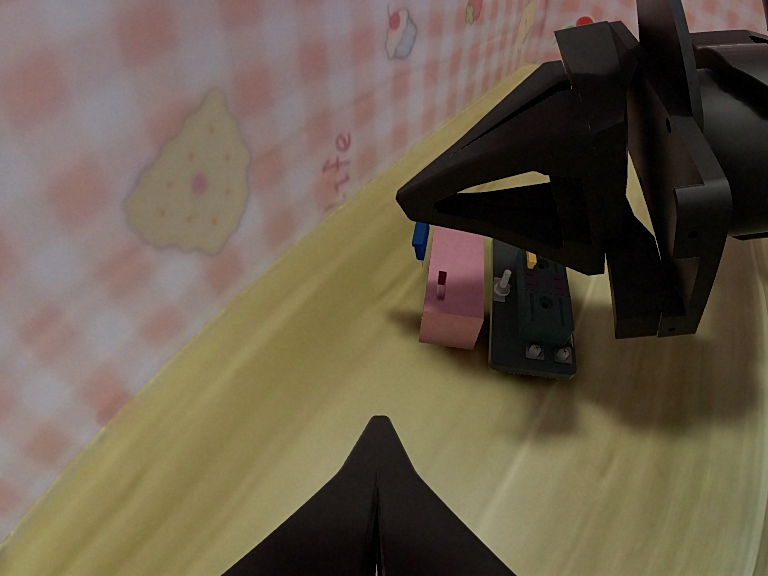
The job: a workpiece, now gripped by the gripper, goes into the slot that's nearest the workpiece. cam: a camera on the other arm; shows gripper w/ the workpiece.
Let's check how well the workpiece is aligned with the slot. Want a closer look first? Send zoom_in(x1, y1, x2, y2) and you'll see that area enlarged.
zoom_in(350, 200, 500, 350)
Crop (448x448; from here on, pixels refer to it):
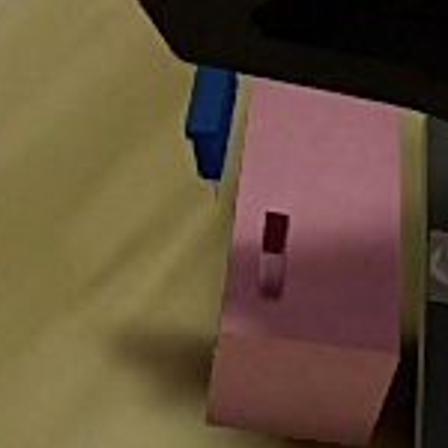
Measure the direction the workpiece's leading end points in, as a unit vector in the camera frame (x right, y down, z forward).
[0.19, 0.55, 0.81]
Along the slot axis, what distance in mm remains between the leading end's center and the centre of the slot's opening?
27.3 mm
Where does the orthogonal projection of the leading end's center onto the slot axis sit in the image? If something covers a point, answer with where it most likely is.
(295, 136)
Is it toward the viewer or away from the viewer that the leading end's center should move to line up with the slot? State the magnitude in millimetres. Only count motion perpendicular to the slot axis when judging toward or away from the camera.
7.8 mm away
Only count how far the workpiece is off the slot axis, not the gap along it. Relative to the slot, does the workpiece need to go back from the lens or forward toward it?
Back from the lens, 7.8 mm.
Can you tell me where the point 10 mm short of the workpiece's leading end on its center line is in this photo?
(217, 117)
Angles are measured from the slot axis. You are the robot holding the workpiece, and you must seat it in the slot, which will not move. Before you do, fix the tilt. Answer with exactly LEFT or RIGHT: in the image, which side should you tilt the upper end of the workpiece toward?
RIGHT
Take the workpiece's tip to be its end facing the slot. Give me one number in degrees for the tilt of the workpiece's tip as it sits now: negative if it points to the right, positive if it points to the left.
-10.2°
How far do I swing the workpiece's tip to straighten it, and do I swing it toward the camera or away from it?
7.6°, toward the camera
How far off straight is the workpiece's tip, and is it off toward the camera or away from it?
7.6°, away from the camera
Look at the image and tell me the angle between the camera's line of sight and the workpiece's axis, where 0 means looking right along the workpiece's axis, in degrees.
39.0
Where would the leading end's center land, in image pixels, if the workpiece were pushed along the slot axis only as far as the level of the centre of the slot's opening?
(209, 280)
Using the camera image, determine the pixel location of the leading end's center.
(225, 162)
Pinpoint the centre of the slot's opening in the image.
(273, 253)
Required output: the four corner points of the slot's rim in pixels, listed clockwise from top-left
(265, 211), (289, 214), (281, 299), (256, 296)
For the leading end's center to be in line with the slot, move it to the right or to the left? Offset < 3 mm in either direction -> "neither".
Right
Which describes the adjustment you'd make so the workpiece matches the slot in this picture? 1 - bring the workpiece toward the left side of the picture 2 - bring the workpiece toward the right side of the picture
2
